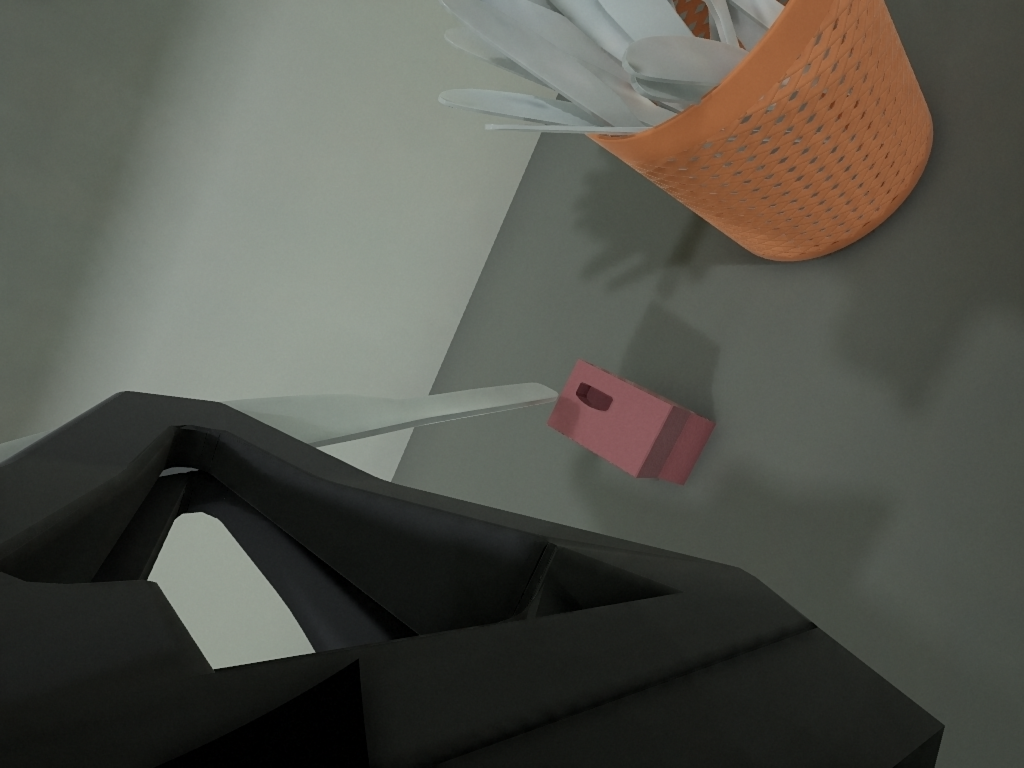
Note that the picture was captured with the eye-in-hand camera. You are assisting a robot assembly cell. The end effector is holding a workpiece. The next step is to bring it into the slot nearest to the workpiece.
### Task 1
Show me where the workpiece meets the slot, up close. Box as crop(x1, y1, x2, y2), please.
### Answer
crop(470, 290, 660, 480)
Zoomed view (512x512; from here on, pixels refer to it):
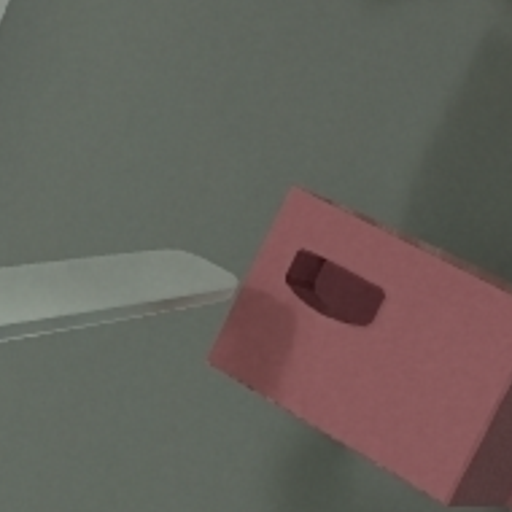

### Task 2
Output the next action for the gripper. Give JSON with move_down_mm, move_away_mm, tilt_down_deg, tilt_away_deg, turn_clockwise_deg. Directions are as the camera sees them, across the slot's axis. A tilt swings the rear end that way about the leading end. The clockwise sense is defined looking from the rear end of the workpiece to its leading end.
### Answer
{"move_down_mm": -2.2, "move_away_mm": -4.6, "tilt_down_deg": -8, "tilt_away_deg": 10, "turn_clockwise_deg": 0}
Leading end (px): x=210, y=271
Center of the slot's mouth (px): x=332, y=290
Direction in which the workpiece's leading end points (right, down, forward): [0.40, -0.04, 0.91]
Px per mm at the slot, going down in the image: 6.6
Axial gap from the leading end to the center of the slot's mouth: 29.7 mm
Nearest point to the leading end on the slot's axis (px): x=244, y=264
